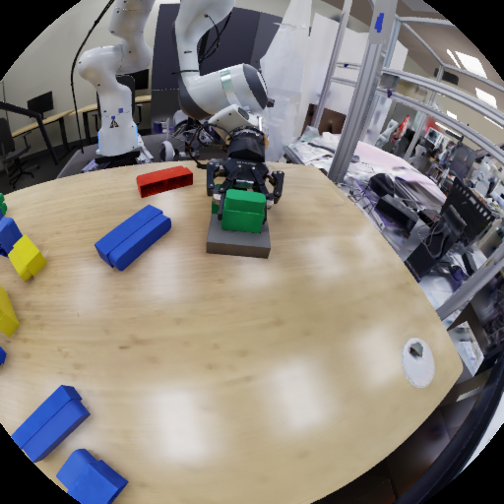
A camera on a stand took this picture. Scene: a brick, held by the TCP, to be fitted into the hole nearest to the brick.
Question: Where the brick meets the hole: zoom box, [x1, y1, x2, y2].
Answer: [190, 160, 290, 260]
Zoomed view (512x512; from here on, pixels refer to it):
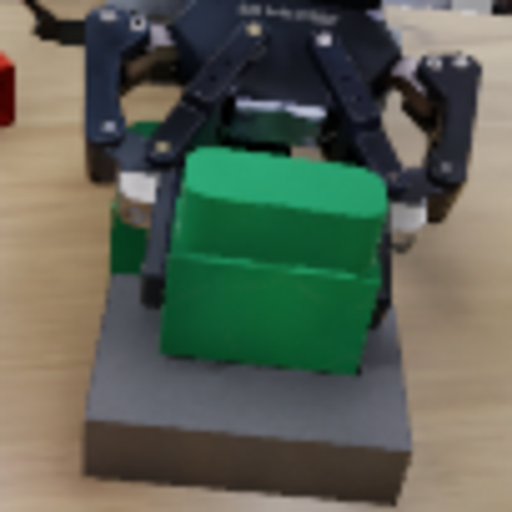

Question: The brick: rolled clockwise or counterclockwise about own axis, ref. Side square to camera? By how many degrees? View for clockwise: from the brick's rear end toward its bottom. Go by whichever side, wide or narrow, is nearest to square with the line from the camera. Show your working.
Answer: Across its bottom, its midline runs from (161, 322) to (353, 344)
Square to the camera, that would run from (163, 316) to (353, 350)
So it's rolled about 6° counterclockwise
=> Counterclockwise, 6 degrees
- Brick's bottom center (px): (258, 333)
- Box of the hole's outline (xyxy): [159, 292, 361, 377]
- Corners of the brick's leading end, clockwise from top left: (165, 293), (350, 314), (356, 376), (158, 354)
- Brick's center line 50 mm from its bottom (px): (282, 203)
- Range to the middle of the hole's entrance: 35.3 cm
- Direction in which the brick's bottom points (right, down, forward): [-0.17, 0.68, 0.71]
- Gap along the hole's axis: 3.2 mm
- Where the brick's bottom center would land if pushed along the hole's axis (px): (257, 340)
